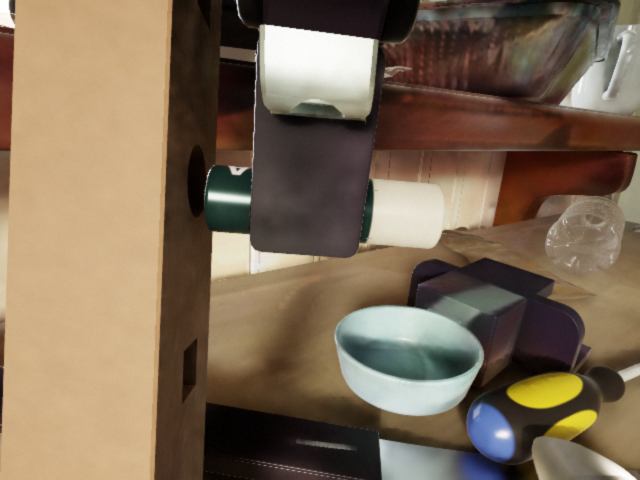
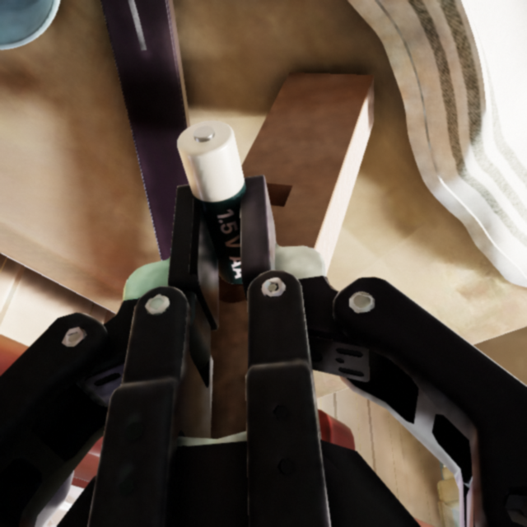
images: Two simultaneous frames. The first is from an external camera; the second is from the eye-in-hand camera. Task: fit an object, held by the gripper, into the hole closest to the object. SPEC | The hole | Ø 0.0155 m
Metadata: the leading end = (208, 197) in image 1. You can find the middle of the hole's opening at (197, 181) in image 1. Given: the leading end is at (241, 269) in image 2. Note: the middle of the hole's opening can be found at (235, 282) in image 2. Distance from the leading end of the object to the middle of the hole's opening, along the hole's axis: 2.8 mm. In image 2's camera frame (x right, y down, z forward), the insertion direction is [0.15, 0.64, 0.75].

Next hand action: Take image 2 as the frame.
Move the object 2.9 mm left and 2.2 mm to the near side. Then guide it straight in.
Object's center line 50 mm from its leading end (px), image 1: (438, 217)
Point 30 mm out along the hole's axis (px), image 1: (336, 188)
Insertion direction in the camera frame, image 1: [-1.00, -0.04, -0.05]
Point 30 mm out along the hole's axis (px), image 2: (214, 214)
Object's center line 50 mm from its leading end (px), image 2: (203, 132)
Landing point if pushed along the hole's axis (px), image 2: (242, 274)
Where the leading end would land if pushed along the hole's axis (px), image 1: (195, 197)
